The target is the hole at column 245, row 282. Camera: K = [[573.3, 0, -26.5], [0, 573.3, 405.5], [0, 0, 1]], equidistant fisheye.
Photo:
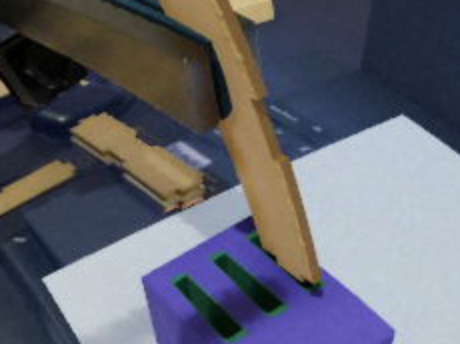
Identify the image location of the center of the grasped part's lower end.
(293, 270)
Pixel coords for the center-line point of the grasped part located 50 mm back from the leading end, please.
(228, 82)
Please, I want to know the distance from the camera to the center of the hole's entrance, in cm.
14.7 cm
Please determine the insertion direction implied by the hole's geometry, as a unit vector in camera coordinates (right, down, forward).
[0.39, 0.55, 0.74]
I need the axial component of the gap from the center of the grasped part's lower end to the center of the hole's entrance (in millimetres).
3.2 mm
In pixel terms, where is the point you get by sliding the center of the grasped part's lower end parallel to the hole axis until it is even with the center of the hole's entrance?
(293, 280)
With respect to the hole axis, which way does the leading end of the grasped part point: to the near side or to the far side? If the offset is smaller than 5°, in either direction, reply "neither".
neither
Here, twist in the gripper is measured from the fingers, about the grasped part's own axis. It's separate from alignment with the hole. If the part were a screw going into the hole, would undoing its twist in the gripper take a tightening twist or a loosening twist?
It would take a loosening twist of 4 degrees.
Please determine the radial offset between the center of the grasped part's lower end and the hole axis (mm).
12.3 mm
